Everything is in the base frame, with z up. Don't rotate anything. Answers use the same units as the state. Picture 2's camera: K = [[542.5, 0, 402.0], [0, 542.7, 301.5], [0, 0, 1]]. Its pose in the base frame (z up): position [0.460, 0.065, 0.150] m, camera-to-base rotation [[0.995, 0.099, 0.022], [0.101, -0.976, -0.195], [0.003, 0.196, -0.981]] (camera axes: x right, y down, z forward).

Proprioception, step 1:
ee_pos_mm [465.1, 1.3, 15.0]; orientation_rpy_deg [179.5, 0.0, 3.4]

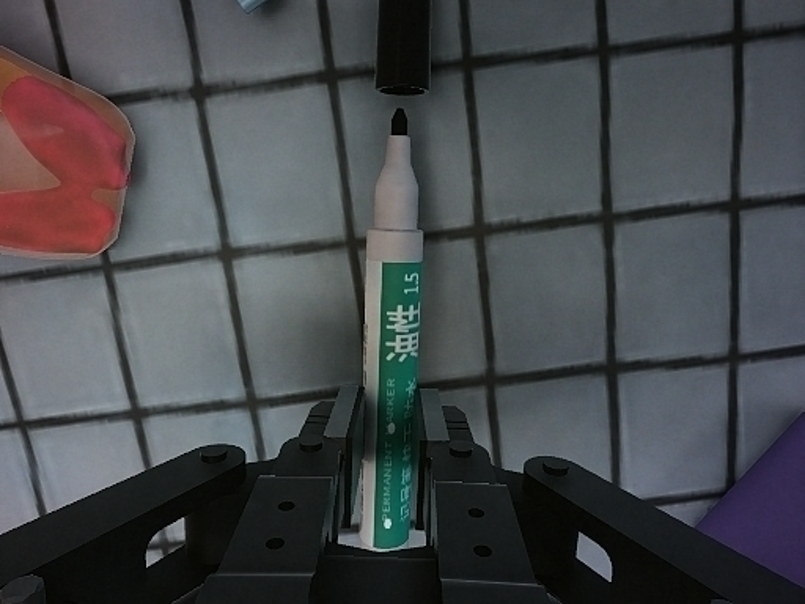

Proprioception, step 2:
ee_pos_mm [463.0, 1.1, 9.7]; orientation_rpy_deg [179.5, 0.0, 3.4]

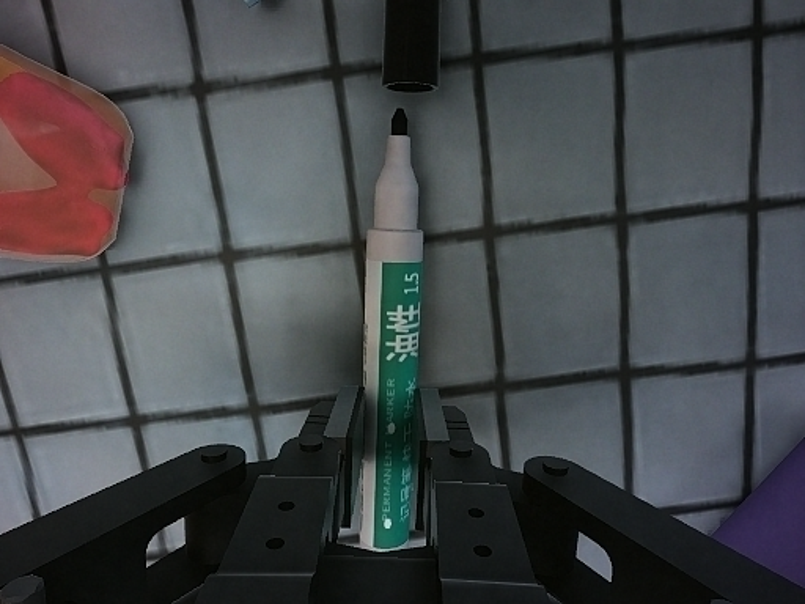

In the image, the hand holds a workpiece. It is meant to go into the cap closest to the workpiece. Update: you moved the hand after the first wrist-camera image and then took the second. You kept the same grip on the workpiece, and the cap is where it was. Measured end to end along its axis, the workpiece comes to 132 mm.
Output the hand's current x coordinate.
463.0

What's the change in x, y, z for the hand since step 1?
[-2.1, -0.2, -5.3]
